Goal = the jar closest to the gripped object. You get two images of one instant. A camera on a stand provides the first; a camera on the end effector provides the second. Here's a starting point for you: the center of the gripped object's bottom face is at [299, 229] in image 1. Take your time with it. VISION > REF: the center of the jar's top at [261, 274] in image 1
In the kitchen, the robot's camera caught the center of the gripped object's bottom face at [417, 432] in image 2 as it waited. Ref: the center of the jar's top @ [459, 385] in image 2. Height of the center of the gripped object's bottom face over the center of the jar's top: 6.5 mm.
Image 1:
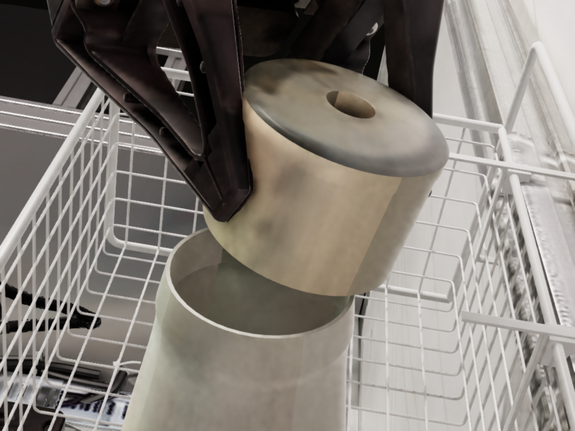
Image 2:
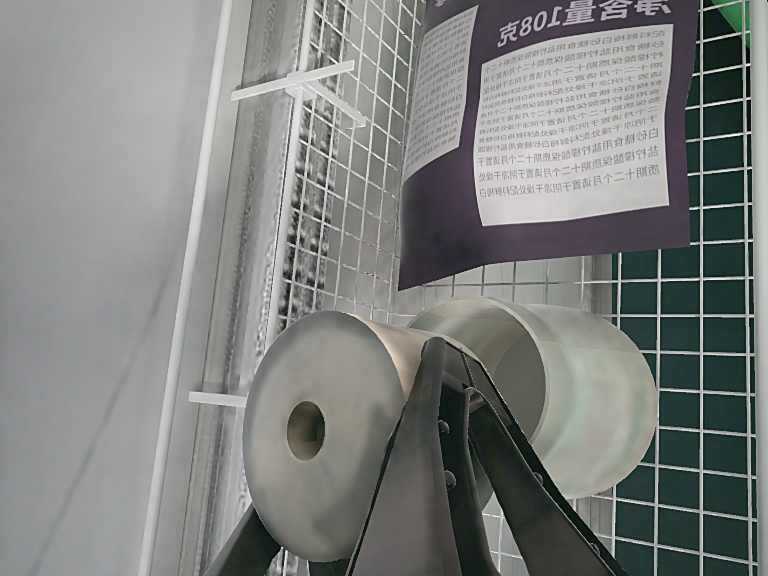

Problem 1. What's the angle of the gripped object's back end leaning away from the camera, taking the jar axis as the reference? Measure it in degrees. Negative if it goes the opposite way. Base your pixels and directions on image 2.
+9

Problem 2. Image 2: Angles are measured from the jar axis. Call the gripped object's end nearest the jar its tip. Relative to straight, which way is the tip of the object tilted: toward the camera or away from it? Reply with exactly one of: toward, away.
toward

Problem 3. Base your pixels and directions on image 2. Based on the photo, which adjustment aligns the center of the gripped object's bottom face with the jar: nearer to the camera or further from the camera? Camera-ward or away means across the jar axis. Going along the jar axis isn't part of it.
Nearer

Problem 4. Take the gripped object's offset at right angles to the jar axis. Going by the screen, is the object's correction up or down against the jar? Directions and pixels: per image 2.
The correction is up on the screen.

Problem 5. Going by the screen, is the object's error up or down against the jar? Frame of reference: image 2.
The error is down on the screen.

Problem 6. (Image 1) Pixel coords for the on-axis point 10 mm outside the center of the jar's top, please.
[267, 240]

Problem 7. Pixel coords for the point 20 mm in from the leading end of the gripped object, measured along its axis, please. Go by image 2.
[360, 431]

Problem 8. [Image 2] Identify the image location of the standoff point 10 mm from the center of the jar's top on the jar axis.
[441, 382]

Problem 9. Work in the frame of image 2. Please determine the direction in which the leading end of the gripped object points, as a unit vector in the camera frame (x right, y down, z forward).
[0.68, 0.18, 0.72]

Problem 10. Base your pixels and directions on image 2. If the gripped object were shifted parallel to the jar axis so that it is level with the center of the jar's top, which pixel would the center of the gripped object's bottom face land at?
[430, 432]

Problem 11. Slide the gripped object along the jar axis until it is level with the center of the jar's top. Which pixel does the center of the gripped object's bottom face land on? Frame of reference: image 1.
[295, 250]

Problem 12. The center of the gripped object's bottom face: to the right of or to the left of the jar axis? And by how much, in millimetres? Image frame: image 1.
7.0 mm right

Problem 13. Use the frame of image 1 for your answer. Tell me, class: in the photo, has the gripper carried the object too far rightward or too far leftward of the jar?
It has carried it too far rightward.
